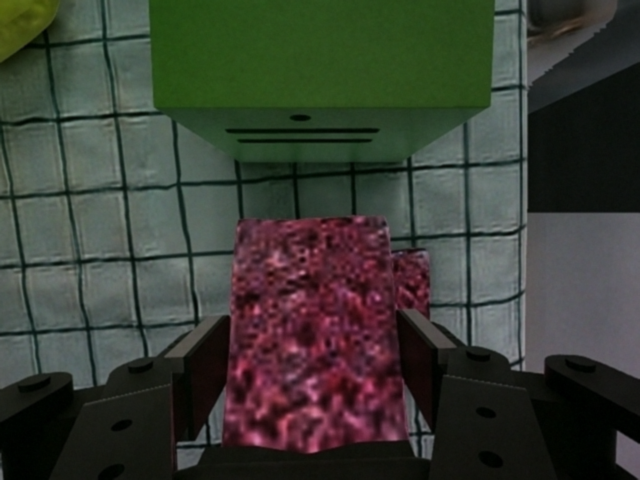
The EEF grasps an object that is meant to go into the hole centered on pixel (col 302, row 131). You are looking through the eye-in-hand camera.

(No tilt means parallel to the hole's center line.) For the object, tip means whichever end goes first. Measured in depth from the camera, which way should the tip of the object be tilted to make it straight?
Toward the camera
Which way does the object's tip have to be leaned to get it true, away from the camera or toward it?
Toward
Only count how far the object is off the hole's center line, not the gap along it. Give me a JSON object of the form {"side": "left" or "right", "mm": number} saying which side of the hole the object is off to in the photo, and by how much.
{"side": "right", "mm": 3}
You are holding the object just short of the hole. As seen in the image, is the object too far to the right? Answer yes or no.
Yes
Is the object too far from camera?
No
